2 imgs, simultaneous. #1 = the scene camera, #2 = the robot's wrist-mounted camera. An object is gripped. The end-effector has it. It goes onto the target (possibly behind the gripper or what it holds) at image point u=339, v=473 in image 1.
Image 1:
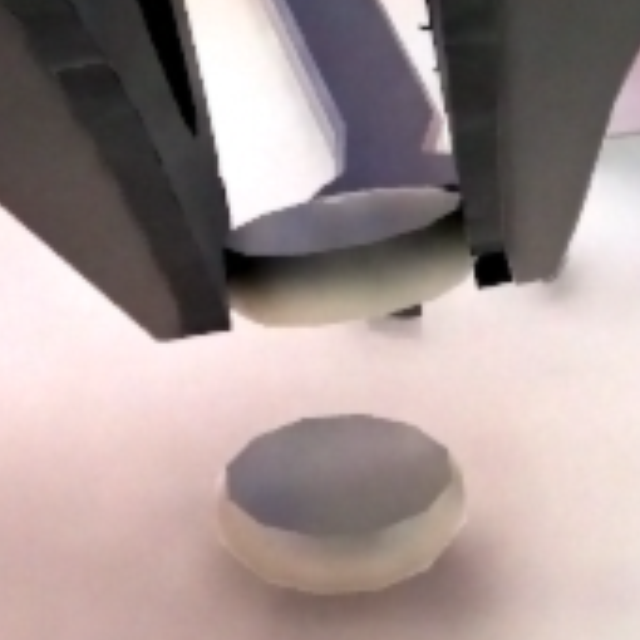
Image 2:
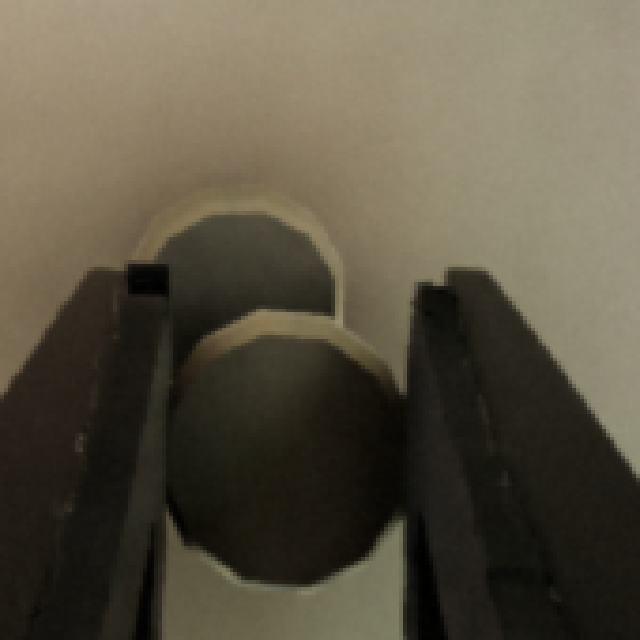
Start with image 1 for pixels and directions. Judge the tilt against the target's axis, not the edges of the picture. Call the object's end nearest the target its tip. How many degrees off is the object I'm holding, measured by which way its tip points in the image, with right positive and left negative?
7.0°
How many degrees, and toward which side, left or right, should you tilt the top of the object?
7.0 degrees, right
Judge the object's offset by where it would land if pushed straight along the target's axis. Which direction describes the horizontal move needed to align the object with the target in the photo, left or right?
Left
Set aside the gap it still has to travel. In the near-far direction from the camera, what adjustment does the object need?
Move it farther from the camera.
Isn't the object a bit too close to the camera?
Yes
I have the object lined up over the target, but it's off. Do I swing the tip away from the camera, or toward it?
Away from the camera.
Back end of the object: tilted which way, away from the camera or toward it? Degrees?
Away from the camera, 14.4°
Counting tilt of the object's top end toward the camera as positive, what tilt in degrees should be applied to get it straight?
14.4°
